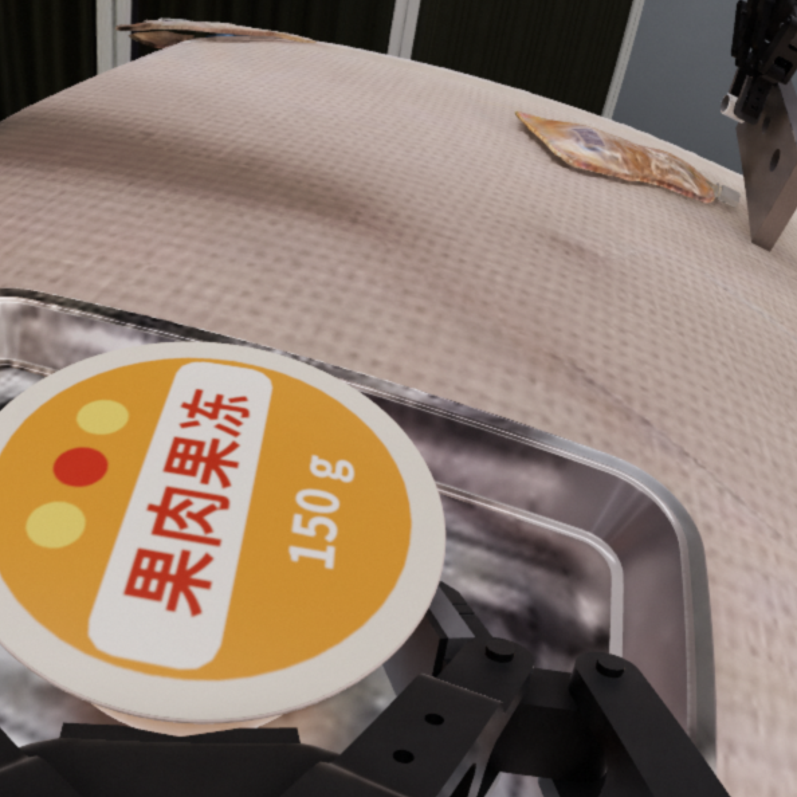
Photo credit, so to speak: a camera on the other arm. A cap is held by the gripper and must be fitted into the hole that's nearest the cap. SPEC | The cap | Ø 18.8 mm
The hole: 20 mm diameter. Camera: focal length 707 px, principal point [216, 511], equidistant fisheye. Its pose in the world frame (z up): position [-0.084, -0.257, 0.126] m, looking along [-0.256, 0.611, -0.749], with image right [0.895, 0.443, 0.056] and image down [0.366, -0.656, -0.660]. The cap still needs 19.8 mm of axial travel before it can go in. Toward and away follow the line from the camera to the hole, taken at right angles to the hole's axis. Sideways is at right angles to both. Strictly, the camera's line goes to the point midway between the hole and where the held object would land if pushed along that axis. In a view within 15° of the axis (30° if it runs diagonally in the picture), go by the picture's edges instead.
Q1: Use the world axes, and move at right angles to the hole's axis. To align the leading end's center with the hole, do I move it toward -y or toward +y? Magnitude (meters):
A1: Hard to tell from this view: probably between 0.0090 m -y and 0.0070 m +y. A closer look or another angle would help.
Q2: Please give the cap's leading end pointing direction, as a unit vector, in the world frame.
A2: [0.99, 0.15, -0.04]
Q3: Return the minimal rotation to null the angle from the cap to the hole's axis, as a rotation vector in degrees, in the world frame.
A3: [0, -2, -9]
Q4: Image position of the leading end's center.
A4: [745, 113]
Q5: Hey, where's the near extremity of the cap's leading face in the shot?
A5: [749, 115]
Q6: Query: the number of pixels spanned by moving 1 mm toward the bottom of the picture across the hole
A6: 1.1
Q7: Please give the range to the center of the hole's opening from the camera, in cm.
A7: 66.6 cm
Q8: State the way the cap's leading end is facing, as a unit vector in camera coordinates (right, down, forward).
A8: [0.95, 0.29, -0.13]
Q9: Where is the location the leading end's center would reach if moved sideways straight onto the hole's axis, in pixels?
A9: [745, 113]
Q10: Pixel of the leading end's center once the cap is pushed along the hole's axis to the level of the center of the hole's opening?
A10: [766, 123]
